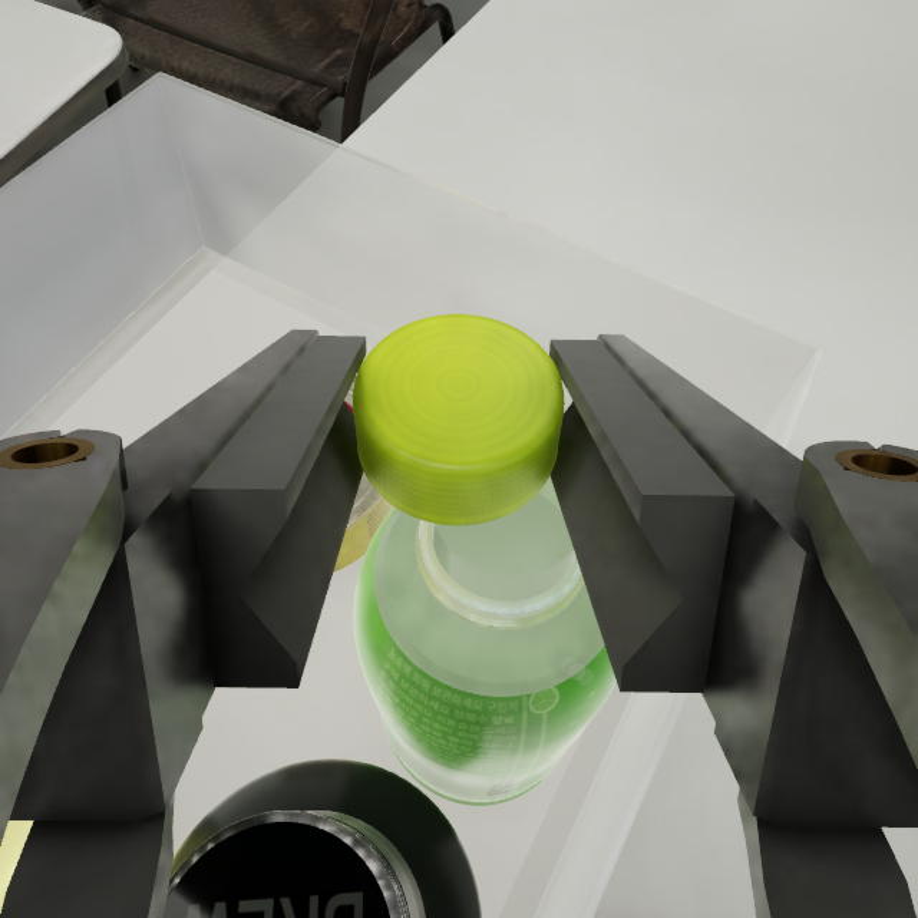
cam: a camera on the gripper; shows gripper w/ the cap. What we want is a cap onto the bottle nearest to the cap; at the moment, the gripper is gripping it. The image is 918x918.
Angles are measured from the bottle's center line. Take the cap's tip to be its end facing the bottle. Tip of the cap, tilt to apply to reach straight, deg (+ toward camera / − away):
-5°

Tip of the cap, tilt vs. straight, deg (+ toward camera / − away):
5°

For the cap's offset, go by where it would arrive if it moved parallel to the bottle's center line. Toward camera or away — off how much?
4.3 mm away from the camera.

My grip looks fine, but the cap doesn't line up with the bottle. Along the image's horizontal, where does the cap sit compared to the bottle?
To the left of it.

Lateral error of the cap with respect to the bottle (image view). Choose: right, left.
Left
